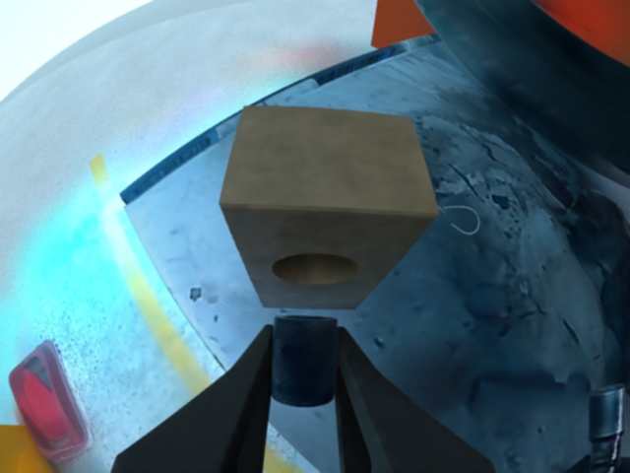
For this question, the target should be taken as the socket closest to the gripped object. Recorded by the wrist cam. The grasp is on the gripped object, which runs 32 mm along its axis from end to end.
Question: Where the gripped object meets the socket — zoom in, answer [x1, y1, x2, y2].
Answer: [210, 180, 440, 410]
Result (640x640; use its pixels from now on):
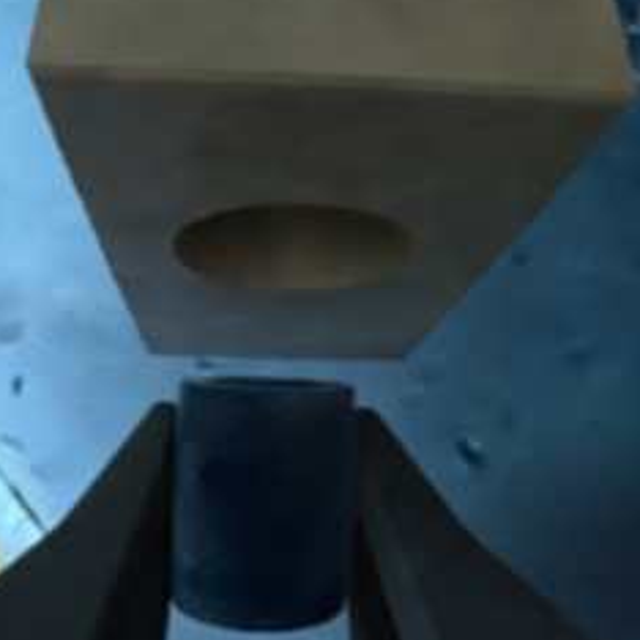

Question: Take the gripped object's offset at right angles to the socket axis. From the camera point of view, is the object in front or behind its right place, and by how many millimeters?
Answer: Behind, 20 mm

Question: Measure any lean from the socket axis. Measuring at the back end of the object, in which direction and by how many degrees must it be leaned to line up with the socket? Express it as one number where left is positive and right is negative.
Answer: -2°

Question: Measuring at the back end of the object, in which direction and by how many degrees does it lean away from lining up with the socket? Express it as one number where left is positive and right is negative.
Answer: +2°

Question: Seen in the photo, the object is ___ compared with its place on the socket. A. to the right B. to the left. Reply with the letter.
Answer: B

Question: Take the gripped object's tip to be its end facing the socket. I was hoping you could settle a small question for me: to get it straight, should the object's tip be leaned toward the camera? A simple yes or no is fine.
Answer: No
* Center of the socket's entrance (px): (295, 253)
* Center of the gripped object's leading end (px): (266, 382)
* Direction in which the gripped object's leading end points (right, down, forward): [0.04, -0.98, 0.21]
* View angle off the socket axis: 70°
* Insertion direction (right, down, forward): [0.00, -0.89, 0.46]
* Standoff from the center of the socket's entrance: 12 mm
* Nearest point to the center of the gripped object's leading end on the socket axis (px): (294, 350)
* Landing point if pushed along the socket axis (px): (267, 301)
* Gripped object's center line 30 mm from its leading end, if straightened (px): (263, 604)
